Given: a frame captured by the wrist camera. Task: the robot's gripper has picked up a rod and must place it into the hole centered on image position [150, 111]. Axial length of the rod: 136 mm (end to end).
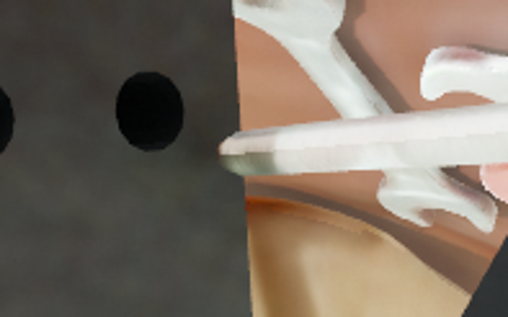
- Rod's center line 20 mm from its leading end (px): [324, 147]
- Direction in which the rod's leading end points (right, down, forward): [-0.58, 0.08, 0.81]
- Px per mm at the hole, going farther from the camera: 8.5
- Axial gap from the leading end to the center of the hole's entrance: 1.0 mm
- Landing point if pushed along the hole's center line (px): [221, 155]

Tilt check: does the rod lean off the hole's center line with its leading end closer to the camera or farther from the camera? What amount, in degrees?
12.9° farther

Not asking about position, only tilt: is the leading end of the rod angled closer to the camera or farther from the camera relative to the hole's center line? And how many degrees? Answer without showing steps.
12.9° farther

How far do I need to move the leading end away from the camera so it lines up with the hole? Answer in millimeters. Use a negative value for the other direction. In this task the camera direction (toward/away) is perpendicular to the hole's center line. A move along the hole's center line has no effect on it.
-8.3

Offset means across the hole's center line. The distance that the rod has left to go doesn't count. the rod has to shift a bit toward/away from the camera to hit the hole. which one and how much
toward, 8.3 mm

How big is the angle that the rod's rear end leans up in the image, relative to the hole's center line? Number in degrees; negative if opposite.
0.9
